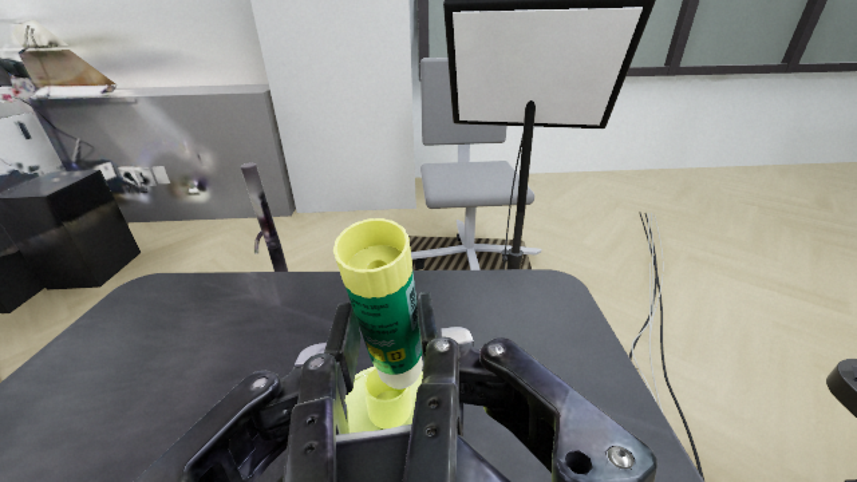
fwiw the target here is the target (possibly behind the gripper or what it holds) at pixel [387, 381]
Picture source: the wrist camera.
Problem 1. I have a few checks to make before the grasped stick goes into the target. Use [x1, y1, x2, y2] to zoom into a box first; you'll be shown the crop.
[230, 140, 510, 420]
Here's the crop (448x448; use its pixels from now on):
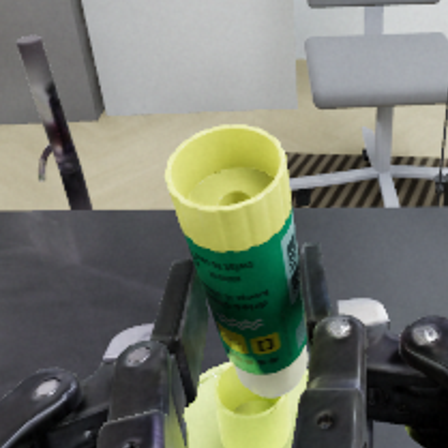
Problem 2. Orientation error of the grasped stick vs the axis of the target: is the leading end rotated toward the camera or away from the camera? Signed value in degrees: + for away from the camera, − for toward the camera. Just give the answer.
+14.1
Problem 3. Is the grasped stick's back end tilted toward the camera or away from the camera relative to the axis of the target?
Toward
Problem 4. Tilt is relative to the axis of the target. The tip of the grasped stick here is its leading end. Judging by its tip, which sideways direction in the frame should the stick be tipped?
Left
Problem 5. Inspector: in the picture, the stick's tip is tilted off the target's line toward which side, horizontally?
Right
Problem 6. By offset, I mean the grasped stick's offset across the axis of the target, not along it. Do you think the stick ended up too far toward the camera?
Yes
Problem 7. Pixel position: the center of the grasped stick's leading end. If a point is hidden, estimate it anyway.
(273, 366)
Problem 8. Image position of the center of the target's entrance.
(251, 385)
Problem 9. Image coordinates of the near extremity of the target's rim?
(253, 415)
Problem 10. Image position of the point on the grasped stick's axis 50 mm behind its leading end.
(256, 294)
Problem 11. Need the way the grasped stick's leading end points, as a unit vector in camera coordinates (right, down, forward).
[0.05, 0.71, 0.71]
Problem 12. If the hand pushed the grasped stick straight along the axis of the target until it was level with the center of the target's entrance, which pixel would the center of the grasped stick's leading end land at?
(275, 400)
